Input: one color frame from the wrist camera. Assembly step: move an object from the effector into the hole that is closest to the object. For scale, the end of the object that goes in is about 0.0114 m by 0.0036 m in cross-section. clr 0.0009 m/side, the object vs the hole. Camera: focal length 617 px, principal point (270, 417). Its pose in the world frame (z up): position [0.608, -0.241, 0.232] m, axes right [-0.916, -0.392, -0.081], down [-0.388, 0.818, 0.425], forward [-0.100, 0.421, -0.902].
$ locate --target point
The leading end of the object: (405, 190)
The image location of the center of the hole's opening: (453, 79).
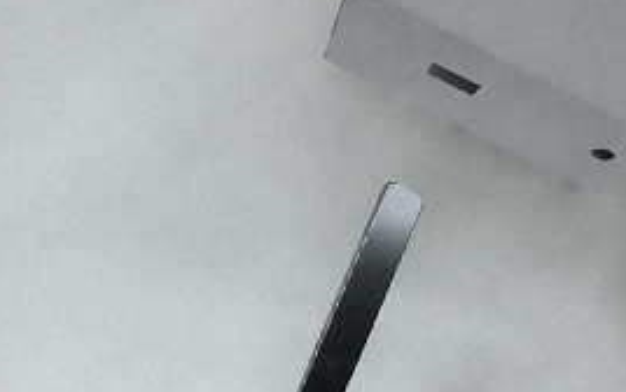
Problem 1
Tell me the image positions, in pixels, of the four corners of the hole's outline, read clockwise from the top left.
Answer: (432, 62), (481, 86), (472, 96), (425, 72)

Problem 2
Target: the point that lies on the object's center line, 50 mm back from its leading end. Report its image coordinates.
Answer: (327, 372)

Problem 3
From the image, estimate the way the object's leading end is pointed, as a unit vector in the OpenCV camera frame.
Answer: [0.40, -0.92, 0.00]

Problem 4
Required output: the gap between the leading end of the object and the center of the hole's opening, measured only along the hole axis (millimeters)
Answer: 28 mm

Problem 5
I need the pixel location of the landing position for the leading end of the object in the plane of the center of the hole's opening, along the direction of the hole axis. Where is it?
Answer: (449, 87)

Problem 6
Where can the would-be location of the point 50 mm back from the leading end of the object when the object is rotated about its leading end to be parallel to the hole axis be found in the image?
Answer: (326, 372)

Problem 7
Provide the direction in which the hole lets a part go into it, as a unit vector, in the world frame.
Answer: [0.00, -0.93, -0.37]

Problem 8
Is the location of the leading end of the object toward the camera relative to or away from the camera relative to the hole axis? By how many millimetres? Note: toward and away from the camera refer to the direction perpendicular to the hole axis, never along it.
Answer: away, 4 mm

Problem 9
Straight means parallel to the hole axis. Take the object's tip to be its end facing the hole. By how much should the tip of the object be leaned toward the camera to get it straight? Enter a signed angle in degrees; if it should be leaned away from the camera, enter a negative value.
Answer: 3°

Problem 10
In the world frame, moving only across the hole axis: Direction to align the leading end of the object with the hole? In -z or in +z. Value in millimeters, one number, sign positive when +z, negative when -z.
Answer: 3

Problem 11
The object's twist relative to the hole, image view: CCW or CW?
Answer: CW

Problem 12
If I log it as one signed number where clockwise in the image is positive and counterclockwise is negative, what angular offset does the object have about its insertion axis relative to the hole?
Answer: 11°
